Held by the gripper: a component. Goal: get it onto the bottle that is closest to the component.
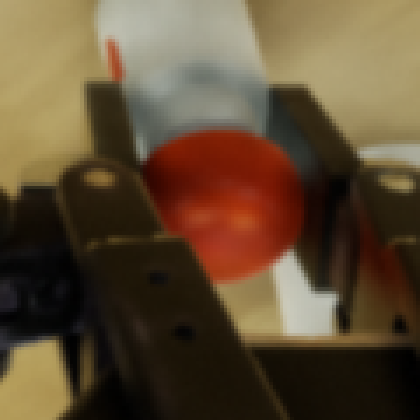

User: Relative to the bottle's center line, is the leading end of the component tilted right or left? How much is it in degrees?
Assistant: Right, 1 degree
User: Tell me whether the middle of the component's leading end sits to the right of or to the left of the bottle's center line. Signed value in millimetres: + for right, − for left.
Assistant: 0
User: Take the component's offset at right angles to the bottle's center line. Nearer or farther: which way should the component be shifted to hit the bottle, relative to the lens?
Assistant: Farther
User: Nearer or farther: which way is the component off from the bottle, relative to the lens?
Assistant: Nearer
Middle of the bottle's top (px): [206, 163]
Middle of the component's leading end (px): [211, 193]
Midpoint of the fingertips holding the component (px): [191, 127]
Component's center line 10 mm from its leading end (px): [221, 237]
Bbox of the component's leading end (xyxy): [125, 127, 298, 252]
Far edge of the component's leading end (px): [225, 250]
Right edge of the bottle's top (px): [266, 150]
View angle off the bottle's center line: 45 degrees
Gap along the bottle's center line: 10 mm
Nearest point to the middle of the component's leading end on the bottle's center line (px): [216, 205]
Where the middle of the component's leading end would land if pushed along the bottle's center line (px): [201, 151]
